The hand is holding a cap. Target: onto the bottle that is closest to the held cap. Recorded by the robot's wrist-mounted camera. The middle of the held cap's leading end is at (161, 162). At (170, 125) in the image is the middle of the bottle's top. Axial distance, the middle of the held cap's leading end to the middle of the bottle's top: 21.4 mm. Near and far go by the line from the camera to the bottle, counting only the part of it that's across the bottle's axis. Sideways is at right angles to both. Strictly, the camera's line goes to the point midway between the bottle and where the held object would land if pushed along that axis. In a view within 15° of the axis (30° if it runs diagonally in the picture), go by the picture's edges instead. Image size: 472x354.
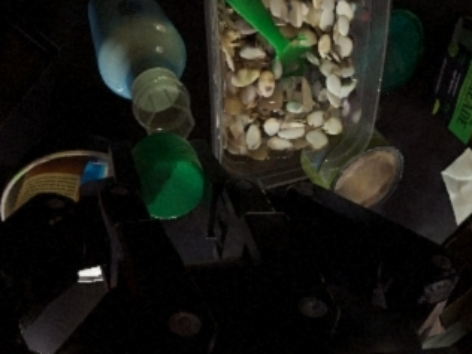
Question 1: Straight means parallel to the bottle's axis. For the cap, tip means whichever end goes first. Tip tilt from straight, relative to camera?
7° away from the camera.

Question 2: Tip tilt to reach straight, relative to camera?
7° toward the camera.
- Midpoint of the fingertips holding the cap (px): (155, 163)
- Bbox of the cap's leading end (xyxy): [127, 132, 194, 191]
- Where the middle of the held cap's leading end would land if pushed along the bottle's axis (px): (150, 131)
